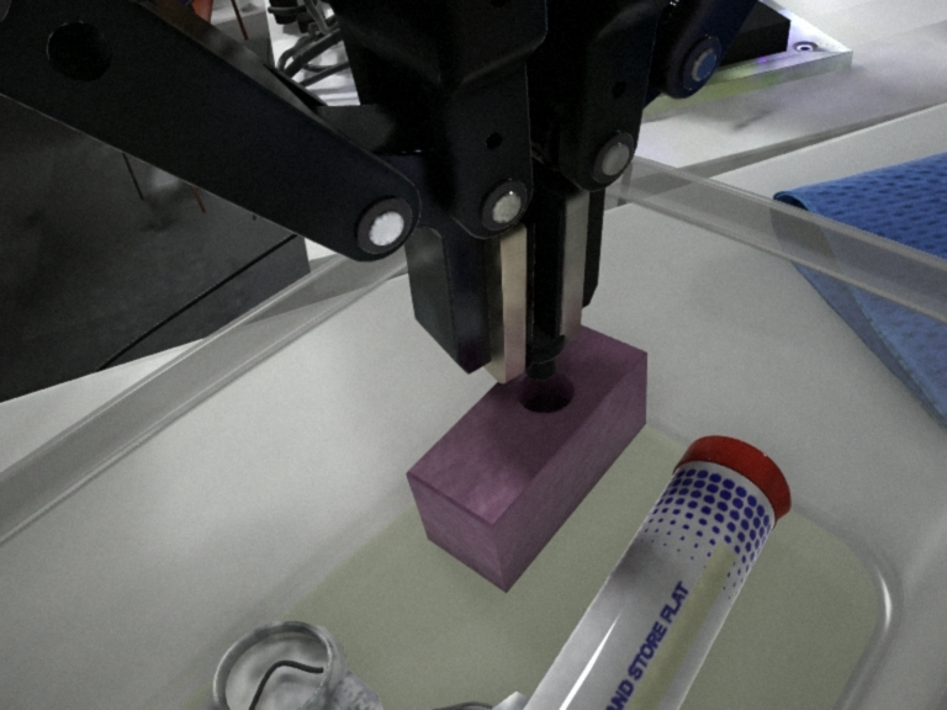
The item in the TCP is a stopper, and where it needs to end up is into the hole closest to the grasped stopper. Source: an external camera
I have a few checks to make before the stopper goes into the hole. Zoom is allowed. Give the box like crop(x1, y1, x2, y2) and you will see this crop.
crop(450, 290, 580, 420)
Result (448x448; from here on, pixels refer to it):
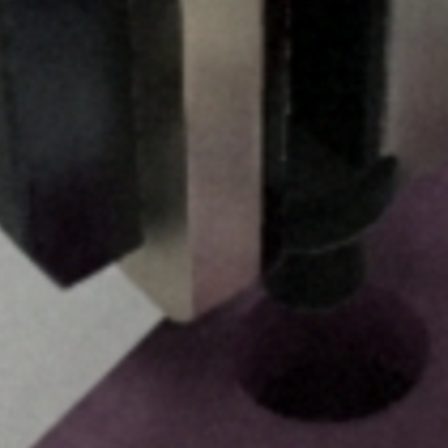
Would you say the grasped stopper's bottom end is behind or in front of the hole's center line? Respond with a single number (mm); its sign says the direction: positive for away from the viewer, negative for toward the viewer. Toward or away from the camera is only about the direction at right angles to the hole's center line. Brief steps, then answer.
Leading end at (315, 278), hole at (329, 347)
Gap along the axis ≈ 2.0 mm
Pushed straight in, it lands at (318, 303)
Its miss has a component of 45.8 px away from the viewer
Scale that way ≈ 12.97 px/mm
Offset = 45.8 / 12.97 = 3.5 mm
=> 3.5
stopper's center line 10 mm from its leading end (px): (297, 156)
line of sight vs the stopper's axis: 41 degrees
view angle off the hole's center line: 43 degrees
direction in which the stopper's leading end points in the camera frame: [0.16, 0.67, 0.73]
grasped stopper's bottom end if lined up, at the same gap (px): (326, 323)
